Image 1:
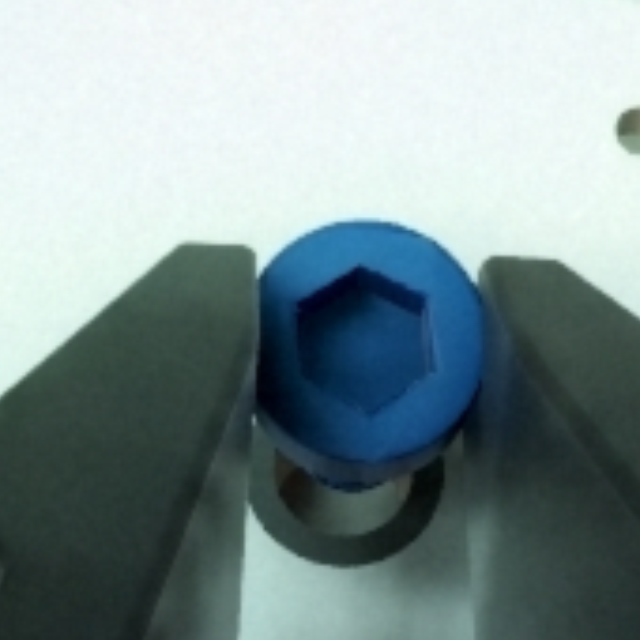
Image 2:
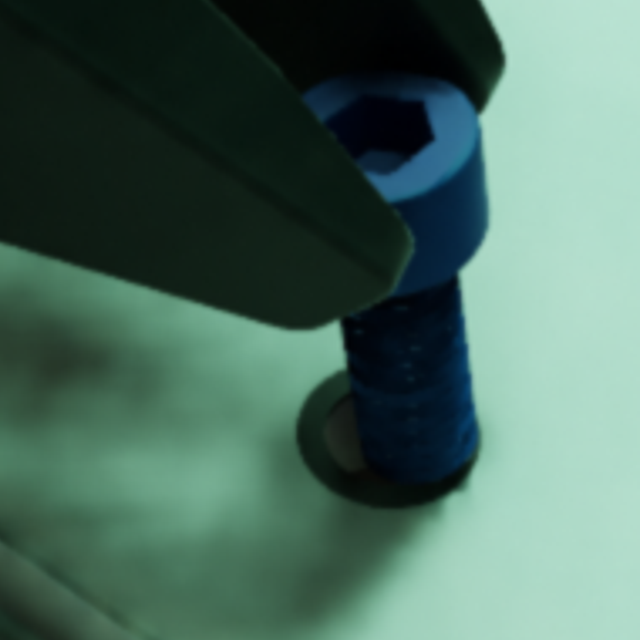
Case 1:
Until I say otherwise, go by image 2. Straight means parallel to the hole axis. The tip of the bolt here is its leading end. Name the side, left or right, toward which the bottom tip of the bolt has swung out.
right

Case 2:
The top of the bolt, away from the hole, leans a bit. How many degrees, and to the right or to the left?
10° to the left

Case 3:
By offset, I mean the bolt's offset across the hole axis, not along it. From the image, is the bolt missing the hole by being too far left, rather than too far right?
No

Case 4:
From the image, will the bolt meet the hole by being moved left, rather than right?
Yes

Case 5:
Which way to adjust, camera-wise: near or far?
Far.

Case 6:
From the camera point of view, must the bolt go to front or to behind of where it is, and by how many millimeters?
To behind, 1.2 mm

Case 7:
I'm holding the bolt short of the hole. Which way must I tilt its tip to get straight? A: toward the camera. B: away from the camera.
B

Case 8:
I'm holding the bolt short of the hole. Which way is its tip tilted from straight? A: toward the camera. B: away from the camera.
A

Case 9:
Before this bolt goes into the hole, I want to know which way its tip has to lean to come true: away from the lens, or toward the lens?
Away from the lens
